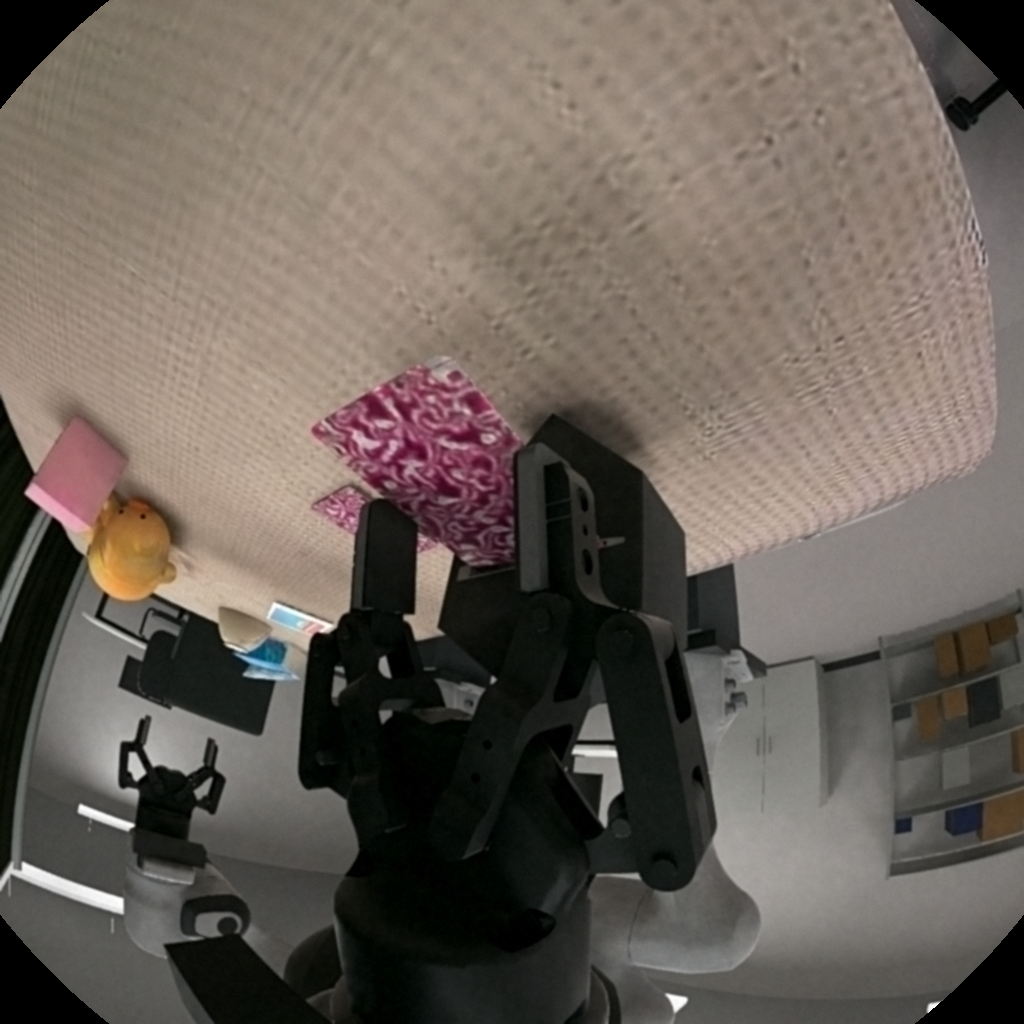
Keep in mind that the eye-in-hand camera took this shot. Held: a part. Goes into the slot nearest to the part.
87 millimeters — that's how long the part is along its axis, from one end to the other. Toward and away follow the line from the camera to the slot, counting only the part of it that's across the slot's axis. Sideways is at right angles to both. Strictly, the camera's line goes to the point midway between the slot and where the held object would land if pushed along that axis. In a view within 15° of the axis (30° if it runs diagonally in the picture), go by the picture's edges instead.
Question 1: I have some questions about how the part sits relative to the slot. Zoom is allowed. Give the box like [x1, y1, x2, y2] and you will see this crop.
[310, 230, 830, 750]
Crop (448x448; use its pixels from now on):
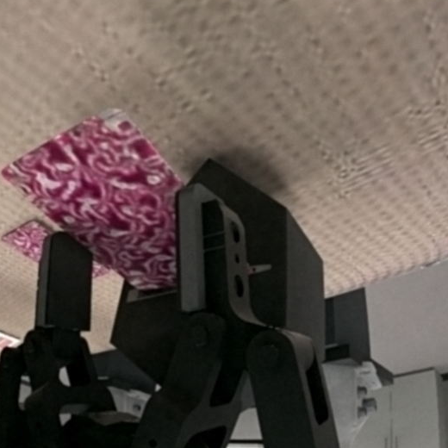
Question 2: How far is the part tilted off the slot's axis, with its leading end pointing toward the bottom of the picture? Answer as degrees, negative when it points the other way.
5
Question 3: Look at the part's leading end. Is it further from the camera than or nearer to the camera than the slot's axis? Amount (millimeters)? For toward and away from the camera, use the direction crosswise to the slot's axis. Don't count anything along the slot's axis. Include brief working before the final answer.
Leading end at [193, 282], slot at [191, 280]
Gap along the axis ≈ 1.8 mm
Pushed straight in, it lands at [195, 284]
Its miss has a component of 5.9 px nearer to the camera
Scale that way ≈ 1.6 px/mm
Offset = 5.9 / 1.6 = 3.7 mm
Answer: nearer, 3.7 mm
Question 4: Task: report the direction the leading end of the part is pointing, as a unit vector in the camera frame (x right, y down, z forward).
[0.54, 0.55, 0.64]
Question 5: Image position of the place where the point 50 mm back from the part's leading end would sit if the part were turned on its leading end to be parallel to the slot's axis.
[112, 222]
